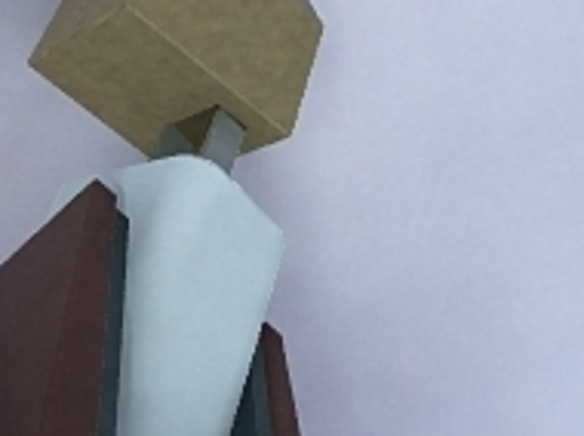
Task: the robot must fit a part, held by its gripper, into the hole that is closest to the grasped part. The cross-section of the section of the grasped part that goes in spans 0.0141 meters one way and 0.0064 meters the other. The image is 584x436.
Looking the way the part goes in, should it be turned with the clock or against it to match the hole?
Against it

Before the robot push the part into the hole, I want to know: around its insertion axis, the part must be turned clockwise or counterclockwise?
Counterclockwise

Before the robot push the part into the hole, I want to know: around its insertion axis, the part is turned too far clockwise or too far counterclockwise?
Too far clockwise

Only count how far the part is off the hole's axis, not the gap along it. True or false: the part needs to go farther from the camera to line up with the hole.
True

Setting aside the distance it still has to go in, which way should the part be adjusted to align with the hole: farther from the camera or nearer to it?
Farther

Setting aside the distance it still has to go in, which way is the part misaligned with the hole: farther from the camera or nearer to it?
Nearer

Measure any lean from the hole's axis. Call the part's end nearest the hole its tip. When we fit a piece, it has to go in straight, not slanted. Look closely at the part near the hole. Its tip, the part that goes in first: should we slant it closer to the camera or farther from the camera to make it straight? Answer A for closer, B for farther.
A

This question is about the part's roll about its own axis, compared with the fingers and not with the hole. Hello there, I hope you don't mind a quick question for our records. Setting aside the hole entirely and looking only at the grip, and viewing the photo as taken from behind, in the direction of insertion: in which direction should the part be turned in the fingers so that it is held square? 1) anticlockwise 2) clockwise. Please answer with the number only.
1
